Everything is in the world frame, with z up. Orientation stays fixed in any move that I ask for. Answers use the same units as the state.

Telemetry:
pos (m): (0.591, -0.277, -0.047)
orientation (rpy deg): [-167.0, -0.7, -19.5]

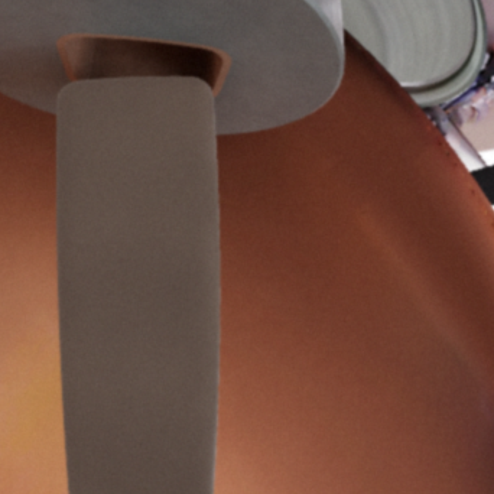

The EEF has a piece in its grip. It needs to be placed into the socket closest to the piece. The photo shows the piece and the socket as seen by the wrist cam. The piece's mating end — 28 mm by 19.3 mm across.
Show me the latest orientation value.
[-167.0, -0.7, -19.5]
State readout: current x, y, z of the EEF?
(0.591, -0.277, -0.047)
